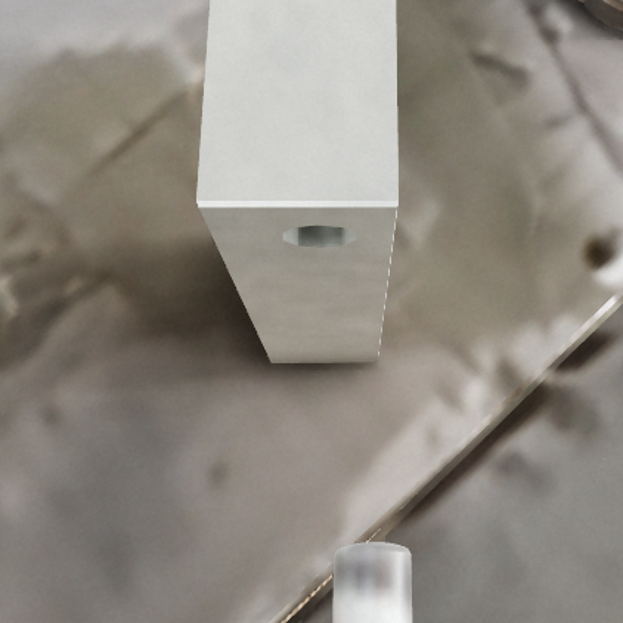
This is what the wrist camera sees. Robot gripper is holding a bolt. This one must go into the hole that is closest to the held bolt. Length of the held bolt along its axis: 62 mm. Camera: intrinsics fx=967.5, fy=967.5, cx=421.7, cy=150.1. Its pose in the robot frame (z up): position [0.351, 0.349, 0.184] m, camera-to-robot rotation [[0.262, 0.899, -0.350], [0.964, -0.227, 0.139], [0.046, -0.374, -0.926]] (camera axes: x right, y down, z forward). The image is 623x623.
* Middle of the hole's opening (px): (319, 236)
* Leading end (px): (372, 542)
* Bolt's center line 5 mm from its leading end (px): (372, 610)
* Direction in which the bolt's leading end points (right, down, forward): [-0.02, -0.90, 0.44]
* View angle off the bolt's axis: 86°
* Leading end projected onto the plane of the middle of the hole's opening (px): (371, 219)

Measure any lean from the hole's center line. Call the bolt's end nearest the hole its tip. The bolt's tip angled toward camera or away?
away

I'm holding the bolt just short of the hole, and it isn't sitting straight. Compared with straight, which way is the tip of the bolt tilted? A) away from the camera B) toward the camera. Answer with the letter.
A

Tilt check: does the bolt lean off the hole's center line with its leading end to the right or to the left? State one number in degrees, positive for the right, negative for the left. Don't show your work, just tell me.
0

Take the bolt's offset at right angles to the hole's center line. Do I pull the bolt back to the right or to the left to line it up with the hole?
left

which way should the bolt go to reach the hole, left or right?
left

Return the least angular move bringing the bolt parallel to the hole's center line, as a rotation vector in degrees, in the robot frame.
[1, 4, 0]

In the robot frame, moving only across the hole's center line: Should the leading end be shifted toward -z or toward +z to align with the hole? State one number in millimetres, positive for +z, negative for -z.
-5

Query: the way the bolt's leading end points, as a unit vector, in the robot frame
[-0.97, 0.24, -0.08]

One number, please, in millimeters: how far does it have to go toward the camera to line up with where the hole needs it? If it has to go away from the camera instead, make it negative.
-6 mm

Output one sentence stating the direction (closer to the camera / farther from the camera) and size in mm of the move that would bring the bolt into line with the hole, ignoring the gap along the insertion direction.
Move it 6 mm farther from the camera.

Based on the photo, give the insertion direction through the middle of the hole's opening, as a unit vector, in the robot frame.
[-0.97, 0.24, 0.00]
